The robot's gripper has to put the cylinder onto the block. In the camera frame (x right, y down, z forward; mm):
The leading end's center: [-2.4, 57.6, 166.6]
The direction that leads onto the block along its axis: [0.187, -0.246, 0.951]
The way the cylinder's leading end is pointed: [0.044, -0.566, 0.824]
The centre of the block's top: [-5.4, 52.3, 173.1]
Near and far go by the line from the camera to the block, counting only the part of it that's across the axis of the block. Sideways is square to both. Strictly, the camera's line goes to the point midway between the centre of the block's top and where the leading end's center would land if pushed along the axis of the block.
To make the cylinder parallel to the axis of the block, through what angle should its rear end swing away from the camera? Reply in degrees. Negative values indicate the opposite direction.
-17
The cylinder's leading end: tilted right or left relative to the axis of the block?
Left
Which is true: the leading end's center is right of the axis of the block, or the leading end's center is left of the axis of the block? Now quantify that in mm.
Right, 5.3 mm
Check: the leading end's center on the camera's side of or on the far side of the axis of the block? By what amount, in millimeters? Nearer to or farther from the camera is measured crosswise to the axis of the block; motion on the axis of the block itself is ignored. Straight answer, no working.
Far side, 1.9 mm
